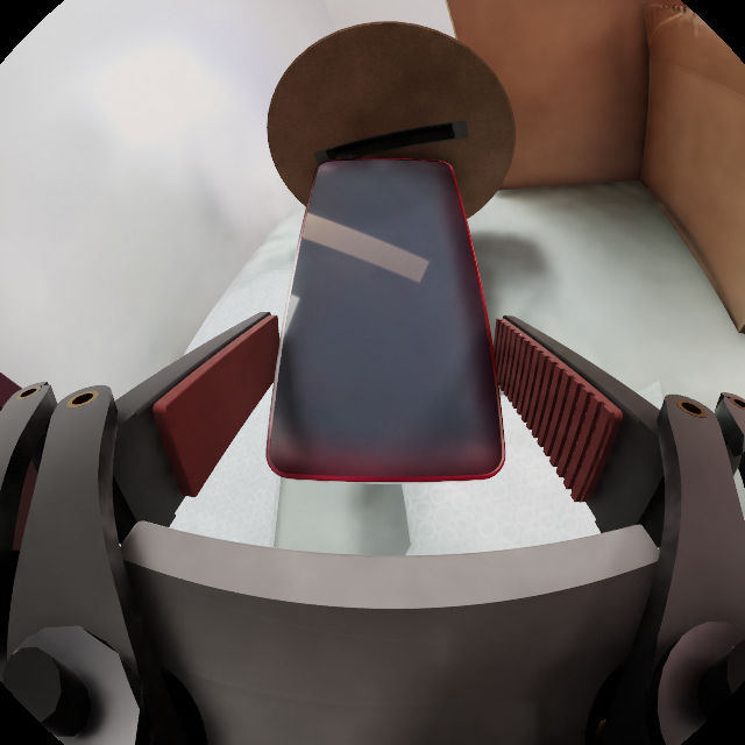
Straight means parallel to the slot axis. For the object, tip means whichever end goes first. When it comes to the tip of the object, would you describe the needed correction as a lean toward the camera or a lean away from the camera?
Away
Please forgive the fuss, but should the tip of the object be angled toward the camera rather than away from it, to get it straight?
No
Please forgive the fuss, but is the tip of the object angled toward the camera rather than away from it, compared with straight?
Yes
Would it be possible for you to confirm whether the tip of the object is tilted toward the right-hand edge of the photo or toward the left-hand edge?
It is tilted toward the left-hand edge.
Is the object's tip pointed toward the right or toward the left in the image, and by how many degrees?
Toward the left, 6°
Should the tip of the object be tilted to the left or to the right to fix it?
The tip should be tilted to the right.
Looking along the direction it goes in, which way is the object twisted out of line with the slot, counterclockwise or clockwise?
It's twisted 16° clockwise out of line.
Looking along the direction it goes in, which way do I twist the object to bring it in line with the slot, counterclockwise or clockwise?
Twist it 16° counterclockwise.
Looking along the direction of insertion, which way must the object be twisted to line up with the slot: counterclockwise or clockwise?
counterclockwise
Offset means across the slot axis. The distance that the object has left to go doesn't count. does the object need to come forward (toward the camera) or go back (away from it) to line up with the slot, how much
forward, 11.2 mm
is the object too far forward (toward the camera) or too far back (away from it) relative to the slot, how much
too far back, 11.2 mm
